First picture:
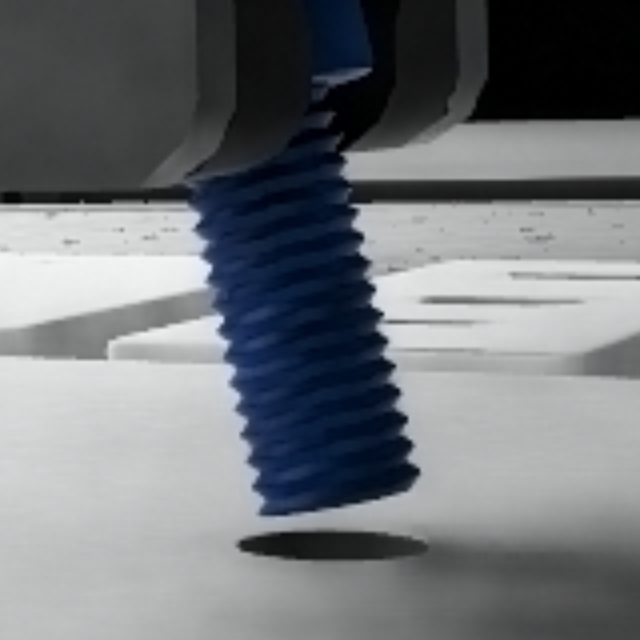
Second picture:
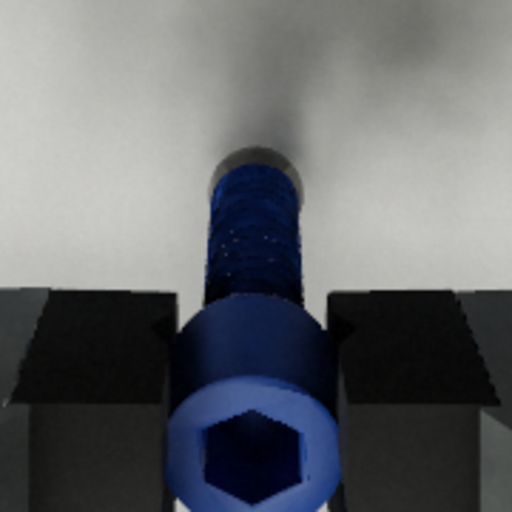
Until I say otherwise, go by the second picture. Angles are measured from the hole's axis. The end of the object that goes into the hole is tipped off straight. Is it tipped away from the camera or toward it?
toward
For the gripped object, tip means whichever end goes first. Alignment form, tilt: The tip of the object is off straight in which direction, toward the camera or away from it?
The tip is off straight by 11° toward the camera.
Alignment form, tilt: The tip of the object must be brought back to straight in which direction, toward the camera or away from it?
The tip must be brought back 11° away from the camera.
